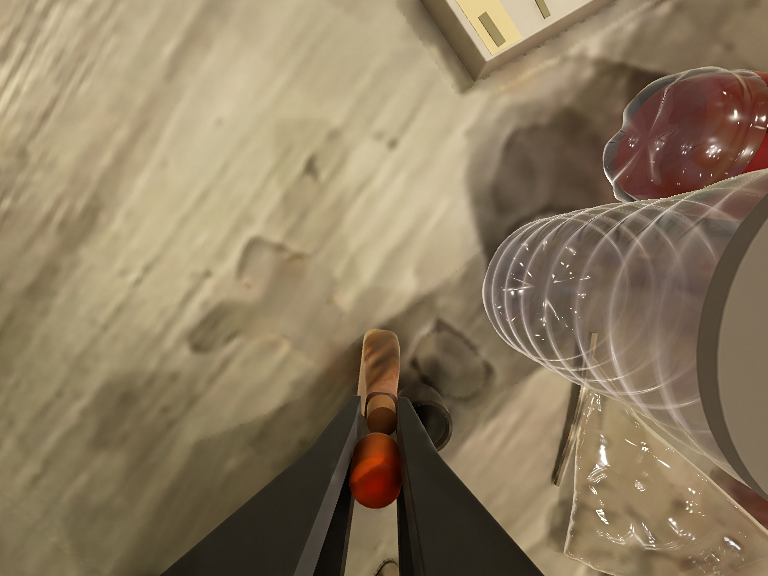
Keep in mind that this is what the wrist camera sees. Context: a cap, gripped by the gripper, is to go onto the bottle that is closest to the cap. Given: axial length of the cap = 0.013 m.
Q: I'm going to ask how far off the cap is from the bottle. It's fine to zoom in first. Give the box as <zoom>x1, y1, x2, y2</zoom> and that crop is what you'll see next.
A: <zoom>310, 370, 440, 500</zoom>
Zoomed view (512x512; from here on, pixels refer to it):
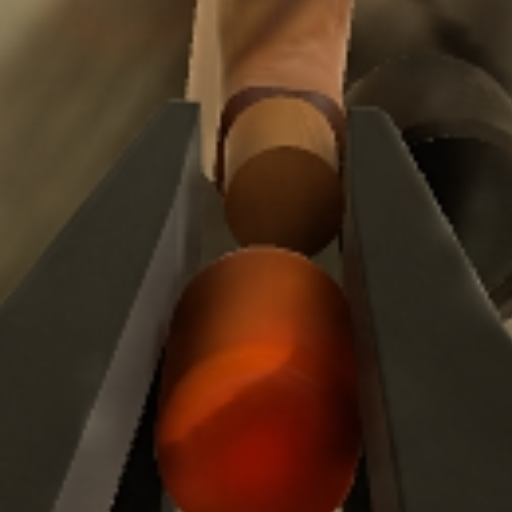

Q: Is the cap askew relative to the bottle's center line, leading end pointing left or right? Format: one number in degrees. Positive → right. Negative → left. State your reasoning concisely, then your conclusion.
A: Leading end at (263, 332)
10 mm back along its center line: (258, 420)
If it were straight, that would be at (267, 429)
The difference has a component of 7.8 px left
At about 16.81 px/mm, that's 7.8 / 16.81 = 0.5 mm
Its rear end leans asin(0.5 / 10) = 3° that way, so its leading end points right
=> 3

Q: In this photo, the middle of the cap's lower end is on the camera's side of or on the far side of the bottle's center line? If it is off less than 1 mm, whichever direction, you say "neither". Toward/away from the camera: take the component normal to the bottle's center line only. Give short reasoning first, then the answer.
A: Leading end at (263, 332), bottle at (285, 205)
Gap along the axis ≈ 11.5 mm
Pushed straight on, it lands at (259, 243)
Its miss has a component of 36.6 px away from the camera
Scale that way ≈ 12.65 px/mm
Offset = 36.6 / 12.65 = 2.9 mm
=> far side

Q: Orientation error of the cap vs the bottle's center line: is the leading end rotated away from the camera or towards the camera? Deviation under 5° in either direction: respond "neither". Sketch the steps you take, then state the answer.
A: Leading end at (263, 332)
10 mm back along its center line: (258, 420)
If it were straight, that would be at (267, 429)
The difference has a component of 9.7 px towards the camera
At about 15.94 px/mm, that's 9.7 / 15.94 = 0.6 mm
Its rear end leans asin(0.6 / 10) = 3° that way, so its leading end points away from the camera
=> neither
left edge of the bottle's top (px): (223, 210)
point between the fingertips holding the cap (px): (273, 163)
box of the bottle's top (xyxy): [223, 145, 345, 263]
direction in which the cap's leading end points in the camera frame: [0.00, -0.02, 1.00]
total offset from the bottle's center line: 3.6 mm
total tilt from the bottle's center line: 4°
